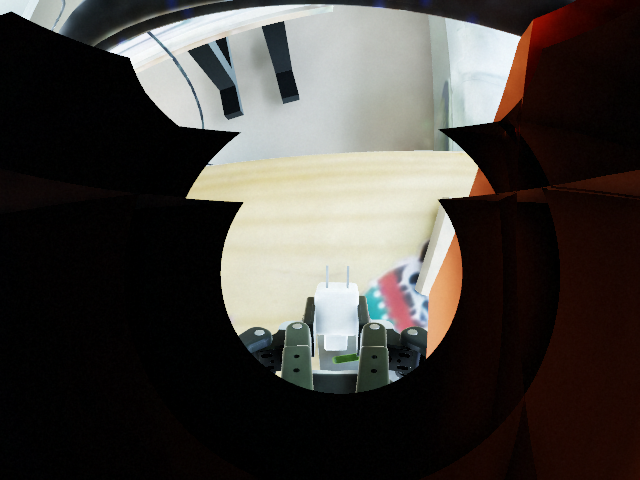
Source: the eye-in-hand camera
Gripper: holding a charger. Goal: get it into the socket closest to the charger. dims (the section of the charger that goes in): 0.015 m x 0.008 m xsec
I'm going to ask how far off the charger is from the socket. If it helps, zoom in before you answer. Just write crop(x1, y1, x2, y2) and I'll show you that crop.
crop(280, 240, 410, 370)
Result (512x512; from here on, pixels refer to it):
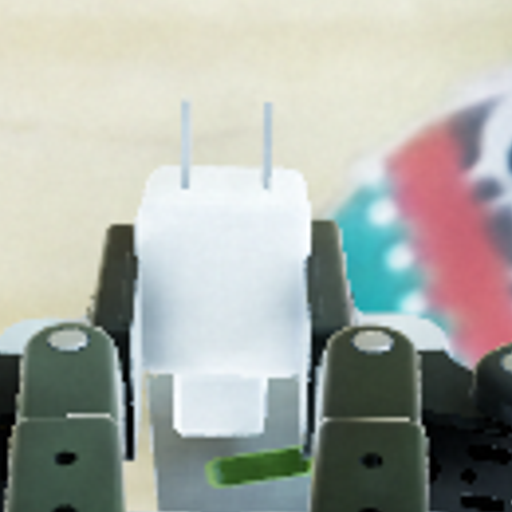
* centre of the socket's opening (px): (262,466)
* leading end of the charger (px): (218,428)
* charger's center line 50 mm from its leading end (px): (226,141)
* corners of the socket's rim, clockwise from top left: (211,460), (305,446), (314,471), (216,487)
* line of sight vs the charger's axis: 62°
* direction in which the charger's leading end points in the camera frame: [-0.01, 0.99, 0.12]
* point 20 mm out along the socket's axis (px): (250,358)
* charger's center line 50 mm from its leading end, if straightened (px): (183,143)
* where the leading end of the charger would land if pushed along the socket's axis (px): (221,452)
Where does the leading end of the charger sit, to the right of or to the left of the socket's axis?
left
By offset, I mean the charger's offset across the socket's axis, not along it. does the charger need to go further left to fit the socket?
no
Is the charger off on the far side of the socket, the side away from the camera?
Yes
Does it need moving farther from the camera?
No.
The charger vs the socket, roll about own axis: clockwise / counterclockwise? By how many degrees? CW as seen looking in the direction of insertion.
clockwise, 7°
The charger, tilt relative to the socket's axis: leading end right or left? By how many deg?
left, 8°
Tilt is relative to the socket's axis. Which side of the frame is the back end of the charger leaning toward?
Right
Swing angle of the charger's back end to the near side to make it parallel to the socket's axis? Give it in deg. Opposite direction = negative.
-1
